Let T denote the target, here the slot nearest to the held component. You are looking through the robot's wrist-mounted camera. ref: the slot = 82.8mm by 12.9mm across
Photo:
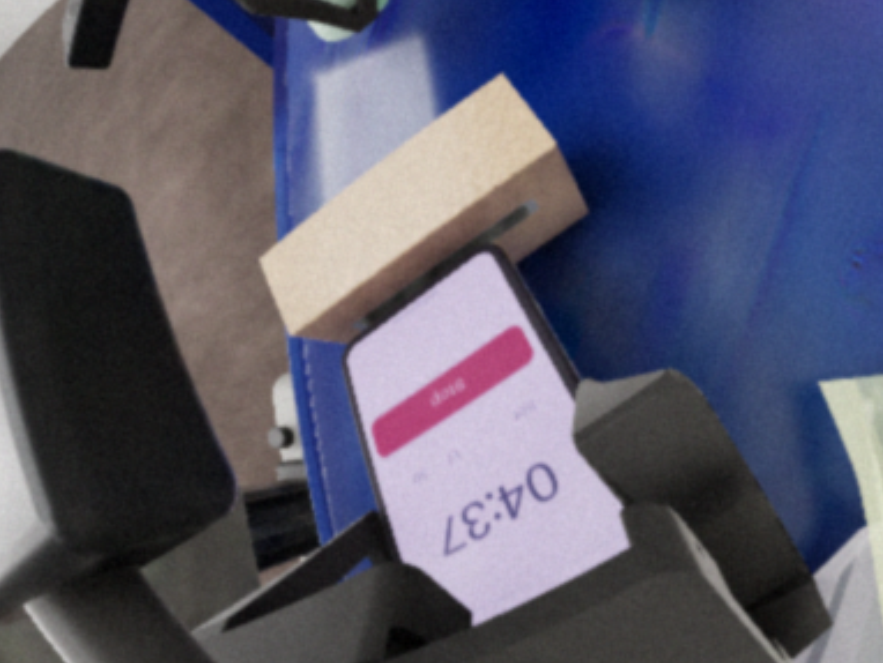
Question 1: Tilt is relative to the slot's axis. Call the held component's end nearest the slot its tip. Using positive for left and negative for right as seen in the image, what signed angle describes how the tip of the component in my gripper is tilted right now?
-5°

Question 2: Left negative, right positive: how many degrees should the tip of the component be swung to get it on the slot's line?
-5°

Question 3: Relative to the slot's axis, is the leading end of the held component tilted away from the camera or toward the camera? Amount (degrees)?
away, 24°

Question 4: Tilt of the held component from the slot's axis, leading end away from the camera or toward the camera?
away

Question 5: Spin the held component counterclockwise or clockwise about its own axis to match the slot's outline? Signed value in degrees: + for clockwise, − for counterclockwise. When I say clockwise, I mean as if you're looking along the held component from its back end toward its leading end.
0

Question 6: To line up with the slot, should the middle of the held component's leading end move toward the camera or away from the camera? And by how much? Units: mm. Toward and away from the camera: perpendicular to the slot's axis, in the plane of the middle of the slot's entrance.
Can't tell exactly from this view: probably between 2 mm away and 13 mm away. I'd look again from closer, or from another side.

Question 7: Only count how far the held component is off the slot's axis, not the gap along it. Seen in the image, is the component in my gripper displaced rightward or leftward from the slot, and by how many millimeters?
Leftward, 15 mm

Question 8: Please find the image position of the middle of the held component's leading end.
(416, 297)

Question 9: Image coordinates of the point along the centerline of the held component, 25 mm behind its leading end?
(434, 345)

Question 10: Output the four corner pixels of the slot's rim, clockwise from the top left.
(356, 322), (524, 203), (532, 213), (371, 325)

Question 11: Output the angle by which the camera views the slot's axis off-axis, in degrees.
68°

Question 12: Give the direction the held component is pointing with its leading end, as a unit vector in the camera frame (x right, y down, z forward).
[-0.36, -0.63, 0.69]

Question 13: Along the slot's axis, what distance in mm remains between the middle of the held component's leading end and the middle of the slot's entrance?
7 mm

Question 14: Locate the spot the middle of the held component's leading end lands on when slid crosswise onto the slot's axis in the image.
(450, 282)

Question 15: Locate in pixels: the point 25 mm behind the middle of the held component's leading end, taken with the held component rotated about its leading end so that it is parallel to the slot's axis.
(446, 352)

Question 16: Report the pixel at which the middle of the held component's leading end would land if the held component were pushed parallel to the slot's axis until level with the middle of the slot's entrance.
(408, 283)
